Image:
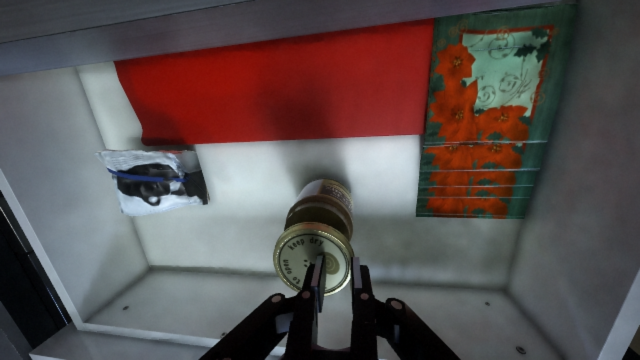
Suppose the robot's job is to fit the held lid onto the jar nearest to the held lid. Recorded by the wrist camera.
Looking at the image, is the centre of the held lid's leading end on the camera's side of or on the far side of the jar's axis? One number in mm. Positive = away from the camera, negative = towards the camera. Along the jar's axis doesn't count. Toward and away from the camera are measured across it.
7
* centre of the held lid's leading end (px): (313, 258)
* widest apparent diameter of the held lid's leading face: 81 px
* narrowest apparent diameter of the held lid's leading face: 67 px
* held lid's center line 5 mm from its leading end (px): (312, 261)
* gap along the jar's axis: 23 mm
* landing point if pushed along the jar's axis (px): (317, 243)
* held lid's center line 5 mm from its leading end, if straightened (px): (312, 261)
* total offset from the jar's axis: 8 mm
